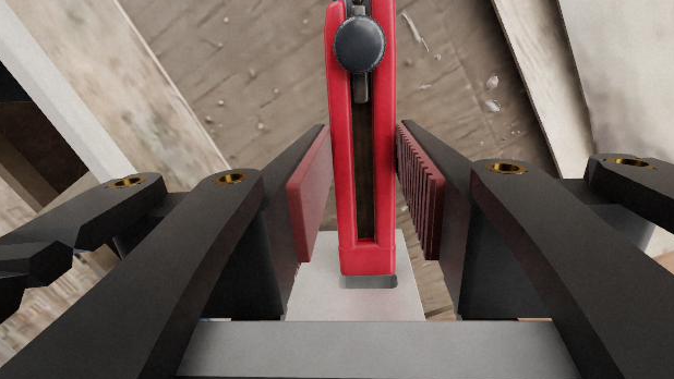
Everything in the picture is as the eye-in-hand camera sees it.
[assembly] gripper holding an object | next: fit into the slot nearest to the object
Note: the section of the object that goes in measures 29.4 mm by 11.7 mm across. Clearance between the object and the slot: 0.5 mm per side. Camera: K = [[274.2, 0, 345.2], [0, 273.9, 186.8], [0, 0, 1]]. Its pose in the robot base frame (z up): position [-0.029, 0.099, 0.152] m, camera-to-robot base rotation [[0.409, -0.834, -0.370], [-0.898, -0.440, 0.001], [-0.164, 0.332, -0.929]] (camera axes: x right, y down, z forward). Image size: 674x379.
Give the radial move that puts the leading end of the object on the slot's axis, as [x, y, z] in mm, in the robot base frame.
[0.3, -0.5, 6.2]
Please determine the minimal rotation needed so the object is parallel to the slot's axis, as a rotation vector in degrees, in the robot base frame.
[0, 1, 1]
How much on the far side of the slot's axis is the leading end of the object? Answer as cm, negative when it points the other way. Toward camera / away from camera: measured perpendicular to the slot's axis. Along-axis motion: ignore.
0.6
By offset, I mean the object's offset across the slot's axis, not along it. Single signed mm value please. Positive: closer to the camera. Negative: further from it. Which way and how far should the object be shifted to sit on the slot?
6
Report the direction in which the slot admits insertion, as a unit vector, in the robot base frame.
[-0.88, -0.48, 0.00]
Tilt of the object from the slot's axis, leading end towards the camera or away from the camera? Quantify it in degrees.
1° away
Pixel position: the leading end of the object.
[367, 271]
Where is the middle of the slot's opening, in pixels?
[367, 280]
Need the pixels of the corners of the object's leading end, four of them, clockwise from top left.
[341, 266], [393, 264], [395, 277], [340, 278]
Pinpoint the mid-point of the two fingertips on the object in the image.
[363, 148]
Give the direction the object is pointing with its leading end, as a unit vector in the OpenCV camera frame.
[0.06, 0.94, 0.34]
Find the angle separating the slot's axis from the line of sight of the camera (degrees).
52
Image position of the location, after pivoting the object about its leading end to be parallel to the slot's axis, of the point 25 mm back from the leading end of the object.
[365, 229]
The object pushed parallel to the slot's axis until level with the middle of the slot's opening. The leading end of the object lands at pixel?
[367, 273]
